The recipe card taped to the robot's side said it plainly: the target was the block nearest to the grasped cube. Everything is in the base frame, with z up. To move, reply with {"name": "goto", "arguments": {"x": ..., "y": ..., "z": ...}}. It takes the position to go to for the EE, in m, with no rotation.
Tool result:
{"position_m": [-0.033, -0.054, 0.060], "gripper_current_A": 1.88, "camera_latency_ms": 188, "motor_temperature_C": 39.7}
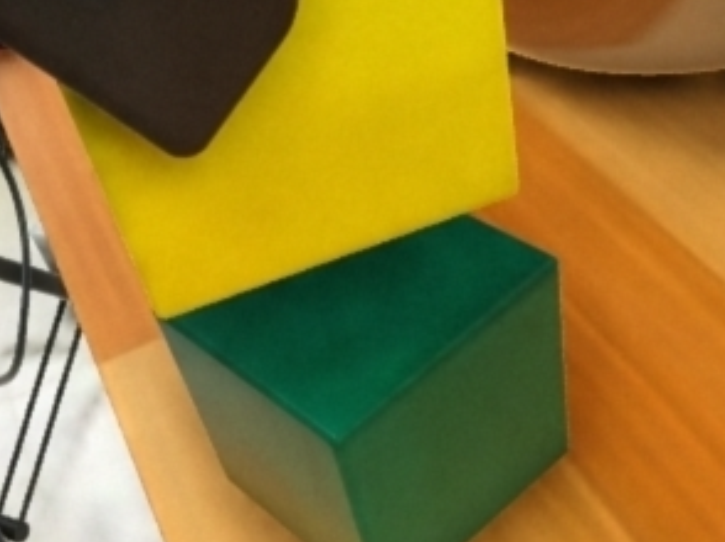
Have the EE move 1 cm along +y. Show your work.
Now at [-0.033, -0.054, 0.060]
Move by [0.000, 0.010, 0.000]
x: -0.033 + 0.000 = -0.033
y: -0.054 + 0.010 = -0.044
z: 0.060 + 0.000 = 0.060
Answer: {"name": "goto", "arguments": {"x": -0.033, "y": -0.044, "z": 0.060}}
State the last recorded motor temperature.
39.7 C
